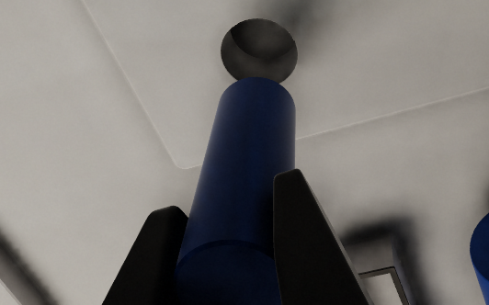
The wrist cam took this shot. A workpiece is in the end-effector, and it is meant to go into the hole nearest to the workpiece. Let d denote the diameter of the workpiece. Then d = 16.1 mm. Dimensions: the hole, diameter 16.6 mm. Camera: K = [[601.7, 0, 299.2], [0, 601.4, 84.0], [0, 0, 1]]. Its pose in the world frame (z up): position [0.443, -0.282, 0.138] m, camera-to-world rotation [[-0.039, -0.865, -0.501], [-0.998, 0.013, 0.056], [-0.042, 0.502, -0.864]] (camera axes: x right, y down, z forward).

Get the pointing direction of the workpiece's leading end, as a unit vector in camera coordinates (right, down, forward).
[0.00, -0.44, 0.90]

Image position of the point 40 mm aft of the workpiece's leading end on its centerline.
[239, 240]

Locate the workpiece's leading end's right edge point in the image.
[295, 118]

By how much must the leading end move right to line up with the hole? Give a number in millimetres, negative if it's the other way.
-1.9

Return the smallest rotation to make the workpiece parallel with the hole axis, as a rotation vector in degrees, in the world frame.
[-2, -4, 0]

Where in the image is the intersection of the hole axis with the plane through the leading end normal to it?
[253, 82]

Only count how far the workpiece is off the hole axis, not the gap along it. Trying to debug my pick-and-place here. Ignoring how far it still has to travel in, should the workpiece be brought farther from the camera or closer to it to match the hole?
Closer

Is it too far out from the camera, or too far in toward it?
Too far out from the camera, 6.5 mm.

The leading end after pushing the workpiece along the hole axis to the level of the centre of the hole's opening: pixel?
[262, 81]

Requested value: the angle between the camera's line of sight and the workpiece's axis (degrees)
29°

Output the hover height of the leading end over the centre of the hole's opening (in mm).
12.5 mm

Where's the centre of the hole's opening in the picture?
[259, 54]

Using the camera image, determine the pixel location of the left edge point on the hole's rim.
[221, 46]

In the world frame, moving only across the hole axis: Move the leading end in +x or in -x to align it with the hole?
+x

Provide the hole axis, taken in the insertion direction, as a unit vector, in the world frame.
[0.00, 0.00, -1.00]

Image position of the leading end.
[257, 110]

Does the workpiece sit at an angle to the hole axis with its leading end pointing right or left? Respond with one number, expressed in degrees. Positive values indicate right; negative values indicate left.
-1

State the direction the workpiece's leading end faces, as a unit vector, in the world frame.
[-0.07, 0.04, -1.00]

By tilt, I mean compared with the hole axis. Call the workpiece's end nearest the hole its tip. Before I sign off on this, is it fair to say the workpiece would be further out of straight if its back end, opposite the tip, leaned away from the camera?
No

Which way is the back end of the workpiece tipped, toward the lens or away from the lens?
Toward the lens
